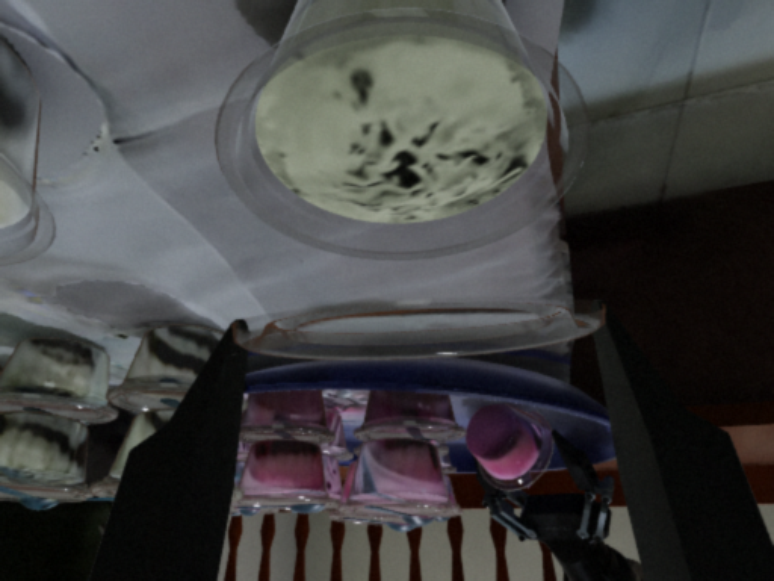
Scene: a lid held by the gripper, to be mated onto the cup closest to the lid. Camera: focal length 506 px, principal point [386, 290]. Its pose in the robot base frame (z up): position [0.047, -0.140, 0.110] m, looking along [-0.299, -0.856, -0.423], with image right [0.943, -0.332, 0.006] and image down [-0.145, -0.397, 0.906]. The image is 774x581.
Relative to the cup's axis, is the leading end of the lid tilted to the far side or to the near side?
near side

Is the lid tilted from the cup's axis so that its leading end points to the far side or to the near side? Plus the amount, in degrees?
27 degrees to the near side

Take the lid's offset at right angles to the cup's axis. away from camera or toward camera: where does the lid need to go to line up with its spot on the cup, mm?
toward camera, 16 mm

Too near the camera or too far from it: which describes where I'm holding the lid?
Too far from it.

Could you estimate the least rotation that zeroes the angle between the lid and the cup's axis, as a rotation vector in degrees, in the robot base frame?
[-27, 6, 0]

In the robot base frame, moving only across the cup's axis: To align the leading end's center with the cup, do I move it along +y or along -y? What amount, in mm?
16 mm +y

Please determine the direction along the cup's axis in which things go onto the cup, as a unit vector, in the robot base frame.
[0.00, 0.00, -1.00]

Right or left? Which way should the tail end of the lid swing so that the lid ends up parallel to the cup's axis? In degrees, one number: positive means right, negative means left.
-2

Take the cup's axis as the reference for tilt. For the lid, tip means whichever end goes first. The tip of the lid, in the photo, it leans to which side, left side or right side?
left

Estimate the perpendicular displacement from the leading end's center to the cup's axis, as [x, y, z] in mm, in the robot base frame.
[2.4, 16.2, 0.0]

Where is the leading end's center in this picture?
[414, 310]

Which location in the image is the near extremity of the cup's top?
[393, 10]

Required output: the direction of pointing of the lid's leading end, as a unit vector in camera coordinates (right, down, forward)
[-0.06, -1.00, -0.04]

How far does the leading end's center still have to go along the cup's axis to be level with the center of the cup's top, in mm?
26 mm

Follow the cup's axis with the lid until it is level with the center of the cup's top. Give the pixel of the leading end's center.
[411, 216]
